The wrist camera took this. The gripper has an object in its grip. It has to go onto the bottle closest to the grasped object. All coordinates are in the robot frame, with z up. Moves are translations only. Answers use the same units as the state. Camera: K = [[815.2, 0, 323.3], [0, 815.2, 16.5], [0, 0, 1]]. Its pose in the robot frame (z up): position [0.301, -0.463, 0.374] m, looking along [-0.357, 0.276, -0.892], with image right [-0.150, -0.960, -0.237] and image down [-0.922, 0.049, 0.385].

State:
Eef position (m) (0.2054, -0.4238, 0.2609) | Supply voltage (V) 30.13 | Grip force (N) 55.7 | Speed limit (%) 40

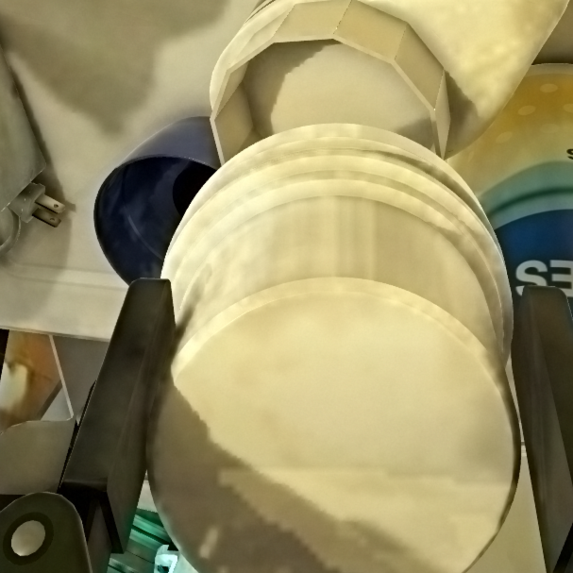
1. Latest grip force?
55.7 N
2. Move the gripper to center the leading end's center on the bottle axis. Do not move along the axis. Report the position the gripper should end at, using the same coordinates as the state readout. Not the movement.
(0.2163, -0.4131, 0.2609)
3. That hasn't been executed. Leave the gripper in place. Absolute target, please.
(0.2054, -0.4238, 0.2609)
